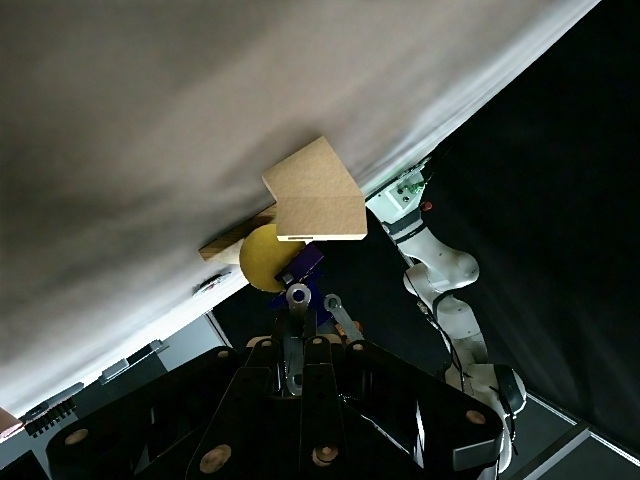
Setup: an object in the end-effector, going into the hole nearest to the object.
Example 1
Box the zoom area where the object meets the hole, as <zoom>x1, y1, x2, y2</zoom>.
<zoom>220, 190, 440, 410</zoom>
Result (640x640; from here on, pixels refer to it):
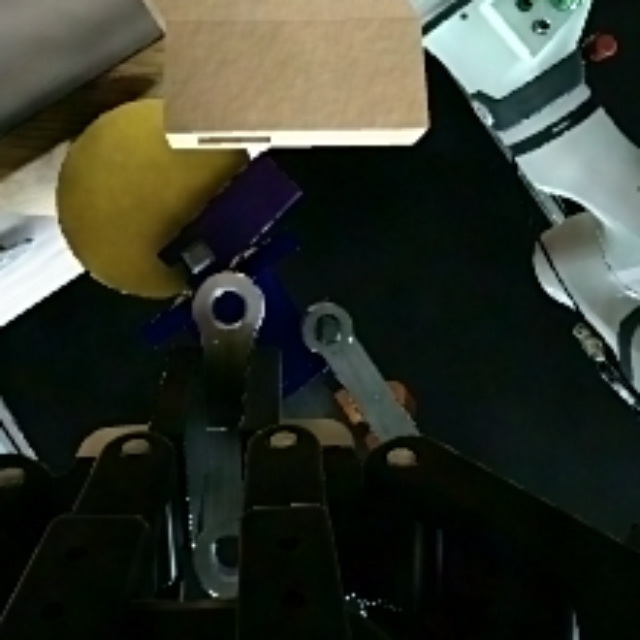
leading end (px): [228, 272]
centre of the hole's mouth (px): [233, 140]
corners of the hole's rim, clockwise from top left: [195, 137], [271, 136], [270, 143], [197, 144]
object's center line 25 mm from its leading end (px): [230, 385]
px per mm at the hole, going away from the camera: 1.0
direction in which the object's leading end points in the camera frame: [-0.03, -0.98, 0.20]
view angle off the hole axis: 76°
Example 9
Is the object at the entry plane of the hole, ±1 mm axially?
no
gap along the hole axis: 30 mm
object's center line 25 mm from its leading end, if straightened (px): [230, 385]
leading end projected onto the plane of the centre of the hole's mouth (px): [227, 144]
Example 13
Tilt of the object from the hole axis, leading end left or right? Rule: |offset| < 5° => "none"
none
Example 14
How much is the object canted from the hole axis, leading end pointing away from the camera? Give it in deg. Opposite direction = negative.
-2
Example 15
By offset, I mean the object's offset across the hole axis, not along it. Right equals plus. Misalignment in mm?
-2 mm
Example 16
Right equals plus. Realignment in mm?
2 mm
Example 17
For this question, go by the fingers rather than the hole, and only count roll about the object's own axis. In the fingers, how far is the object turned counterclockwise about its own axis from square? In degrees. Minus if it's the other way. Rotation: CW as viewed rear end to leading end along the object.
2
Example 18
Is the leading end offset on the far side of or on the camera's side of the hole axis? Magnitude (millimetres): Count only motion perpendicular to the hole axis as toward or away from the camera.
Hard to tell from this view: somewhere between 7 mm to the camera's side and 6 mm to the far side. A closer look or another angle would help.
